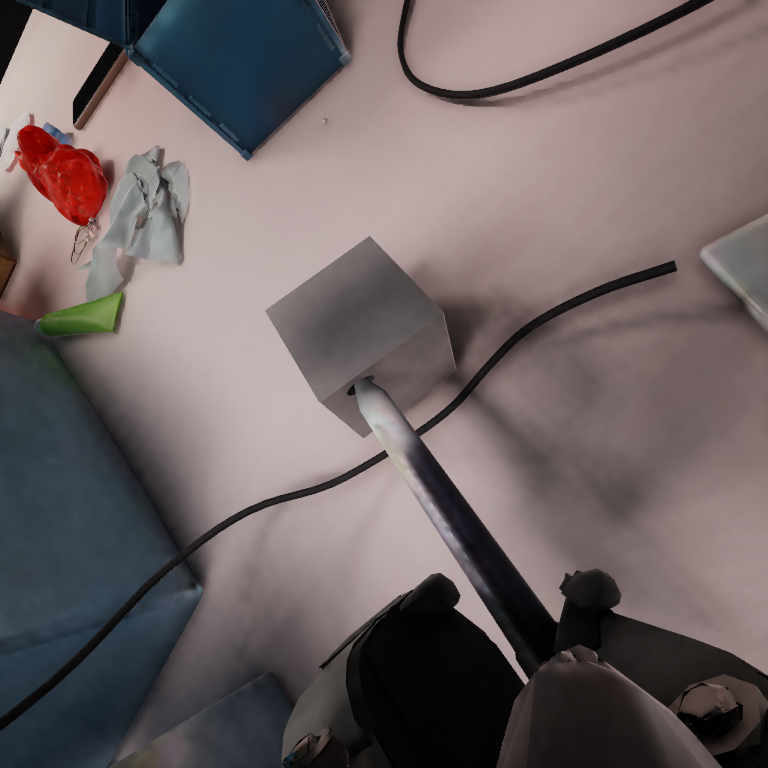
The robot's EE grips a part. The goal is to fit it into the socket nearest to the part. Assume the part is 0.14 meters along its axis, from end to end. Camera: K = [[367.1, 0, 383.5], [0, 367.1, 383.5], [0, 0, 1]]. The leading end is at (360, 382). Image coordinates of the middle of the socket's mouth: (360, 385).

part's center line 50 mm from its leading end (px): (443, 502)
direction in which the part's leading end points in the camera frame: [-0.49, -0.65, 0.58]
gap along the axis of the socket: 2.5 mm
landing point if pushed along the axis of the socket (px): (356, 377)
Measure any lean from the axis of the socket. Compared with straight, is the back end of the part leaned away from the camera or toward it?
Toward the camera
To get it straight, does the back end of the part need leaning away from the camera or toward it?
Away from the camera
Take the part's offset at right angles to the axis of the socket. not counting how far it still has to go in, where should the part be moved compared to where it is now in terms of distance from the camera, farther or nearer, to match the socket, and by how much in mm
farther, 6.5 mm
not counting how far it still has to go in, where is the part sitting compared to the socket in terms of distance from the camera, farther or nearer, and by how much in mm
nearer, 6.5 mm
